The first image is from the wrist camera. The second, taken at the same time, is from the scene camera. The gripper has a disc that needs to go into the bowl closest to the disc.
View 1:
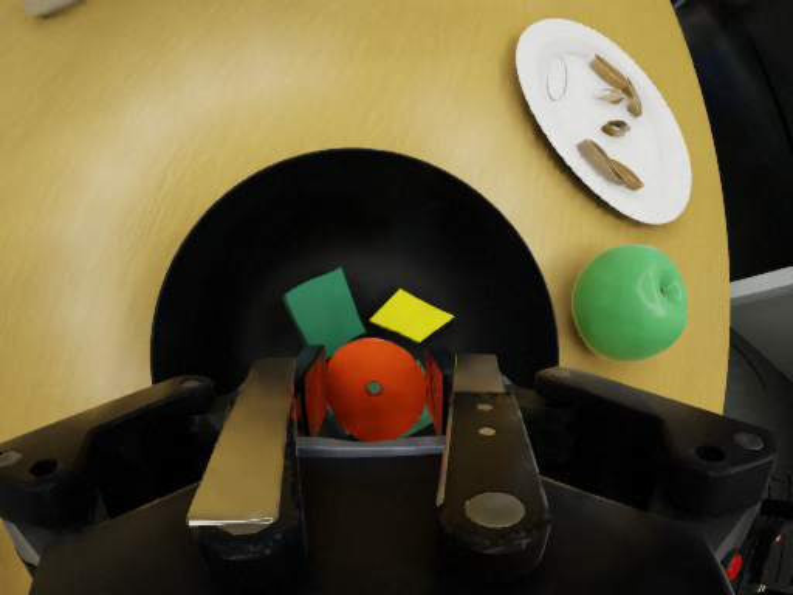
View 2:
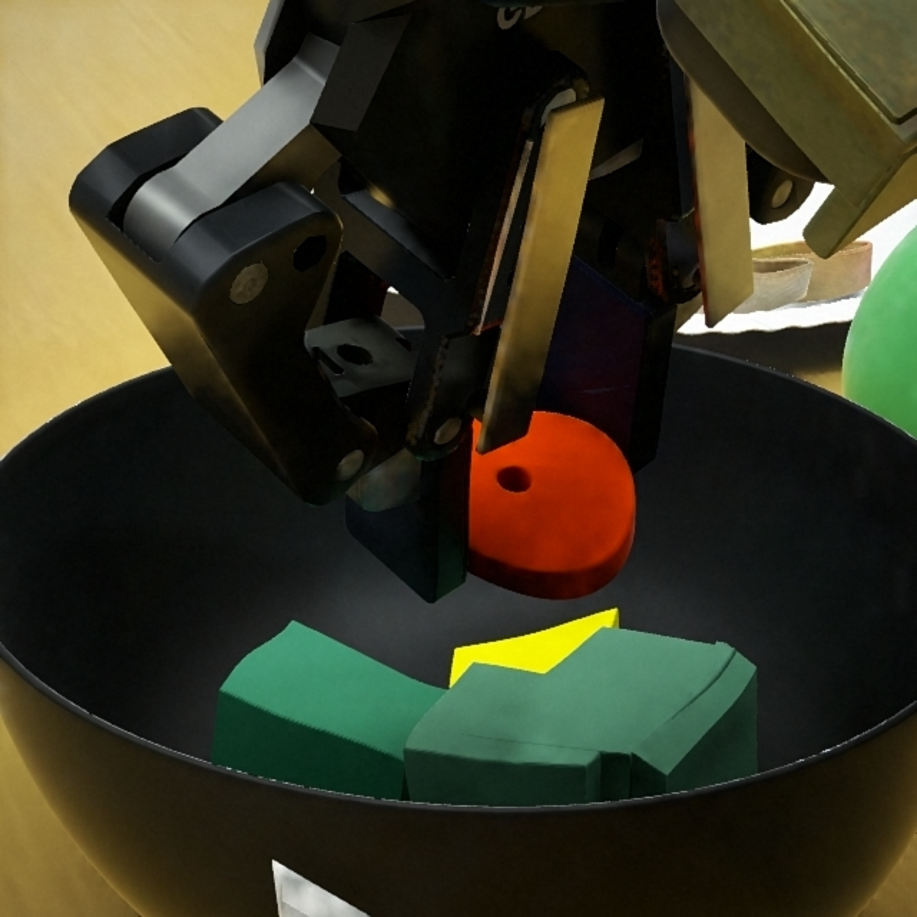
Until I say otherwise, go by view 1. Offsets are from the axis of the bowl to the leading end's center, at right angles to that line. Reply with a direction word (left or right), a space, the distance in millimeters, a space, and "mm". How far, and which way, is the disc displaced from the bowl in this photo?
left 1 mm

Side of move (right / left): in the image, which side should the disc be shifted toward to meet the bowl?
Right

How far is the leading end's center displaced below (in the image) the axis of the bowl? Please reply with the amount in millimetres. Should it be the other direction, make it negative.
+14

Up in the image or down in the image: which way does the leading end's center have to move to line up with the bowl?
up

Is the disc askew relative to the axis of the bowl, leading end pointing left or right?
right

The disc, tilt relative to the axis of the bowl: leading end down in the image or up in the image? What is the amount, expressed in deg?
up, 15°

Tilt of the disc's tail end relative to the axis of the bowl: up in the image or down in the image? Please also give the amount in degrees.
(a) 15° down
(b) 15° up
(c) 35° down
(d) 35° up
a

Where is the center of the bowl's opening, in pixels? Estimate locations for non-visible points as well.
(375, 349)

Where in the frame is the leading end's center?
(376, 389)

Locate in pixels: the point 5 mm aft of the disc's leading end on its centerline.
(376, 393)

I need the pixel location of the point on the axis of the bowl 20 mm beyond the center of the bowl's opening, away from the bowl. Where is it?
(389, 347)

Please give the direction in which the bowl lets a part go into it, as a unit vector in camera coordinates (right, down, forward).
[-0.27, 0.18, 0.95]

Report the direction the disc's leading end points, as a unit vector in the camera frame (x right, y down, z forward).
[-0.03, -0.08, 1.00]

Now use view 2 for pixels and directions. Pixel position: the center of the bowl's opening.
(476, 527)

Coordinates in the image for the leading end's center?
(527, 521)

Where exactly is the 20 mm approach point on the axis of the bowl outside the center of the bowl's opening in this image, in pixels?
(479, 417)

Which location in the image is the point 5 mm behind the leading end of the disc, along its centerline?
(528, 499)

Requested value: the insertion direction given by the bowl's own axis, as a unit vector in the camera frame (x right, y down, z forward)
[-0.02, 0.90, 0.44]

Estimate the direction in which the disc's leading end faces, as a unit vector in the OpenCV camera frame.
[0.01, 0.69, 0.72]

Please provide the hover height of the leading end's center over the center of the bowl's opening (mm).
8 mm

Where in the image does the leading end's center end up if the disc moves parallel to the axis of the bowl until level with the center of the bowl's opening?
(526, 563)

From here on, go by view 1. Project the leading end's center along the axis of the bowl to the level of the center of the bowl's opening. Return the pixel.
(371, 388)
